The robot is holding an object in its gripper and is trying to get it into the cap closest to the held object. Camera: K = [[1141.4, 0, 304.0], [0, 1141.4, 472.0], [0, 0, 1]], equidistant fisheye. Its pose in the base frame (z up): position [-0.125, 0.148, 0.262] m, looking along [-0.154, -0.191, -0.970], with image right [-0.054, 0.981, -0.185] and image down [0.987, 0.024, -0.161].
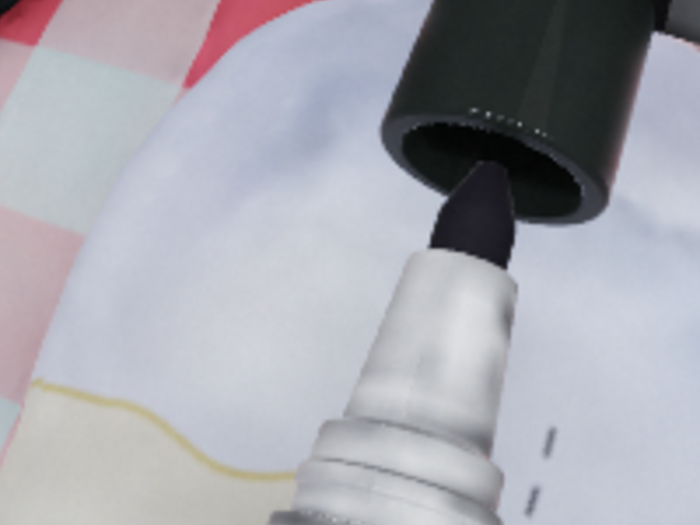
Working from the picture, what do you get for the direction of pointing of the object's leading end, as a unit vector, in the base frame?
[-0.97, 0.23, -0.03]
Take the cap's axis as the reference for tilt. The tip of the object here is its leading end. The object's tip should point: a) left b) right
b
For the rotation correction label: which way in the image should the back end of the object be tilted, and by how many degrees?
Left, 3°
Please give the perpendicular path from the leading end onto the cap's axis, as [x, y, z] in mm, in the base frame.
[-0.2, -0.6, -4.6]
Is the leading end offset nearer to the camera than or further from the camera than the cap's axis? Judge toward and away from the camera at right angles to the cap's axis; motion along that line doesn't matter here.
Nearer
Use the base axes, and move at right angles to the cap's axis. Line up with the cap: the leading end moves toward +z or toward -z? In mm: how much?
-z, 5 mm
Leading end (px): (492, 165)
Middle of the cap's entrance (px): (491, 172)
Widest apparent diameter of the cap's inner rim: 189 px
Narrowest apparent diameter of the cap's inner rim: 70 px
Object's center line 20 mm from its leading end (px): (409, 465)
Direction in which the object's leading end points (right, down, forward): [0.29, -0.95, 0.13]
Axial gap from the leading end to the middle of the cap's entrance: 1 mm
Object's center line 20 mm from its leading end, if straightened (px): (389, 461)
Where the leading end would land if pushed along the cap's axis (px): (499, 146)
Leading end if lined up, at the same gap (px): (485, 191)
